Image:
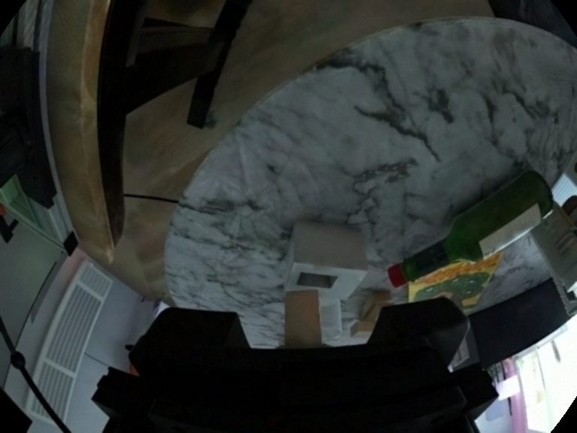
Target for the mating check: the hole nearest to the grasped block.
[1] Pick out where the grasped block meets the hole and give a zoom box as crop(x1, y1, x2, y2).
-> crop(250, 260, 360, 370)
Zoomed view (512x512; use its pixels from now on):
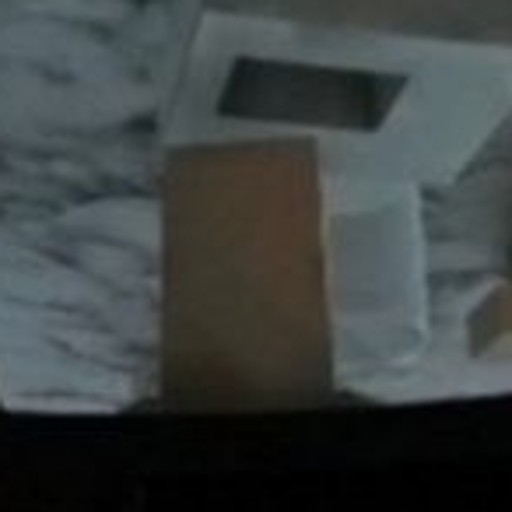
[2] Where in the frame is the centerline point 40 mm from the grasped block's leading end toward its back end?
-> (250, 388)
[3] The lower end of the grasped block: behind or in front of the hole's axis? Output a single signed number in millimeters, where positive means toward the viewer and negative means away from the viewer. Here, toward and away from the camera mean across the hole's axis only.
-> -0.3
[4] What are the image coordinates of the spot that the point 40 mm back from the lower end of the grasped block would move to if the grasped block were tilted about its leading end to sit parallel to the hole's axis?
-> (236, 391)
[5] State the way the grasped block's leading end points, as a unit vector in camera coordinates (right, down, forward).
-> [0.01, -0.65, 0.76]
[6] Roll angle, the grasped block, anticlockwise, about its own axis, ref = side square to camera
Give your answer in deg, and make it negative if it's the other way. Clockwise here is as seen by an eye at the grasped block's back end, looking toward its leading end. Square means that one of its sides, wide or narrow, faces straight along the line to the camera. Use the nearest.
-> +5
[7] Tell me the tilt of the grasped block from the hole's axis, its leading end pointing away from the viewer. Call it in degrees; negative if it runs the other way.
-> +2
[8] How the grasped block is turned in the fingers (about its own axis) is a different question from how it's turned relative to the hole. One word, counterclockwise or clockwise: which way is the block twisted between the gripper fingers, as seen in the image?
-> counterclockwise
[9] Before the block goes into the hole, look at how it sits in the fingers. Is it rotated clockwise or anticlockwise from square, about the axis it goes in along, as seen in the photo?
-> It's rotated anticlockwise from square.
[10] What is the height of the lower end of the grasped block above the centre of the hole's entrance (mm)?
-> 12.6 mm
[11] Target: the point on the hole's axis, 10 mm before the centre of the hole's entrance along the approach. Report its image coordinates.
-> (310, 147)
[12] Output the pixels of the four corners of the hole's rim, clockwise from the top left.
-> (236, 55), (411, 76), (376, 132), (214, 115)
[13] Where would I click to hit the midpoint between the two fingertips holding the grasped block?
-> (239, 417)
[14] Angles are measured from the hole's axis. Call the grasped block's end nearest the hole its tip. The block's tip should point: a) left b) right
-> b
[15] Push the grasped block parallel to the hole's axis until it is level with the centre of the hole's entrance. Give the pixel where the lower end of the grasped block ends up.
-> (246, 97)
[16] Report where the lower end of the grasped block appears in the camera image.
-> (244, 161)
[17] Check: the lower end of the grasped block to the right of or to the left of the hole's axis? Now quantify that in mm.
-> left, 11.0 mm
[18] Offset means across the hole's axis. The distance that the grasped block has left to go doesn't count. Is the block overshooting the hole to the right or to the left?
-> left
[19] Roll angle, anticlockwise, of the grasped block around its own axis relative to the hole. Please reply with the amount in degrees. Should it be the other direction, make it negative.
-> +18
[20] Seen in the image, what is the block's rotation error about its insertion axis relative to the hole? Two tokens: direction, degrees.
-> anticlockwise 18
